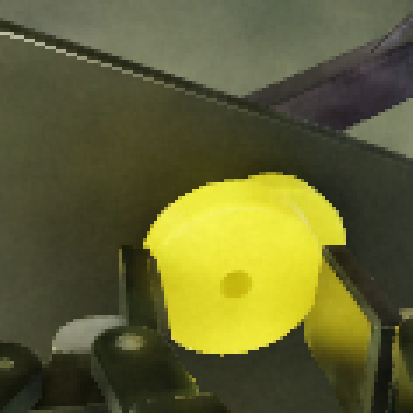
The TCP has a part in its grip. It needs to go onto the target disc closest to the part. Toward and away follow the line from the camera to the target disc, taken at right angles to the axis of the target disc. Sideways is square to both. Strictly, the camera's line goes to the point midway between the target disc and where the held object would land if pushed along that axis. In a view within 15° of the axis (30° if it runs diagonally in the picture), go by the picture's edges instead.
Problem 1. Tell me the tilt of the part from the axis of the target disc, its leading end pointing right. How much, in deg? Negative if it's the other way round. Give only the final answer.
11
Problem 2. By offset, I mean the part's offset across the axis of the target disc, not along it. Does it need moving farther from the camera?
Yes.
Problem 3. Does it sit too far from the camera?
No.
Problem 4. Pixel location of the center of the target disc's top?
(276, 264)
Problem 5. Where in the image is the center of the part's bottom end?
(227, 255)
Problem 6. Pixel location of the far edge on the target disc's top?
(314, 312)
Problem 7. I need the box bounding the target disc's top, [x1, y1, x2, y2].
[201, 189, 347, 333]
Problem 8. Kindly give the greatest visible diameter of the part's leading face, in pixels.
174
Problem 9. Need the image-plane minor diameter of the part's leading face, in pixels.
143
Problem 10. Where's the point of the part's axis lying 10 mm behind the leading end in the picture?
(236, 282)
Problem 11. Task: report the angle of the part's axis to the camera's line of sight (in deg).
34
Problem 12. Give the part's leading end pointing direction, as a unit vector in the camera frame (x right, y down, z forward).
[-0.01, -0.41, 0.91]
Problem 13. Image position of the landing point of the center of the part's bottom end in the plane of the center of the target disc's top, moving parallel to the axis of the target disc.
(216, 241)
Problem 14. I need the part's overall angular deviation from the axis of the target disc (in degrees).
11
